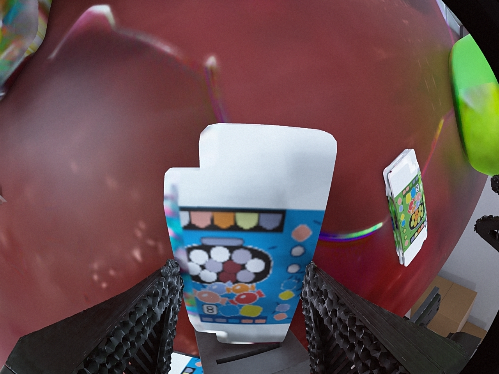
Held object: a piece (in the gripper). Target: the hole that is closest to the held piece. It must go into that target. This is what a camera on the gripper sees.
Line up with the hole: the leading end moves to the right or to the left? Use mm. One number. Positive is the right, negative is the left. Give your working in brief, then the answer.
Leading end at (250, 342), hole at (249, 354)
Gap along the axis ≈ 5.9 mm
Pushed straight in, it lands at (251, 347)
Its miss has a component of 2.3 px to the right
Scale that way ≈ 1.47 px/mm
Offset = 2.3 / 1.47 = 1.6 mm
Answer: -1.6
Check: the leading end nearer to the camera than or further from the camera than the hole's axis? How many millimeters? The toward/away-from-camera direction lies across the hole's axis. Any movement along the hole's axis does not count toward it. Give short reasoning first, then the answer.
Leading end at (250, 342), hole at (249, 354)
Gap along the axis ≈ 5.9 mm
Pushed straight in, it lands at (251, 347)
Its miss has a component of 6.7 px further from the camera
Scale that way ≈ 1.04 px/mm
Offset = 6.7 / 1.04 = 6.4 mm
Answer: further, 6.4 mm
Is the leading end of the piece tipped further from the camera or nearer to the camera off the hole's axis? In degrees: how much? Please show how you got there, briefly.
If it were straight, the piece would be seen about 42° from end-on
It's seen about 26° from end-on
Its rear end leans 42 - 26 = 16° nearer to the camera, so its leading end points further from the camera
Answer: further, 16 degrees
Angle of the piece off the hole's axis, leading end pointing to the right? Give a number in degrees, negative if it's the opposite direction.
-5
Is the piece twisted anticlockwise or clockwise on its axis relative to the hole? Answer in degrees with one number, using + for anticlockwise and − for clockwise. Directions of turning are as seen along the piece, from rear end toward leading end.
-18
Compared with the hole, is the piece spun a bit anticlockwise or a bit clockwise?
clockwise
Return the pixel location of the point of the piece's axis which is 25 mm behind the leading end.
(252, 325)
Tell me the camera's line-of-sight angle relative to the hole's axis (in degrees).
39 degrees
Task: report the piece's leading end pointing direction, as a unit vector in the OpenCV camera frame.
[-0.05, 0.91, 0.41]
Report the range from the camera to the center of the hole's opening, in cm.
16.3 cm
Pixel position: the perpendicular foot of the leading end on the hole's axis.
(249, 349)
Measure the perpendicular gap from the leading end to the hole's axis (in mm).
6.6 mm
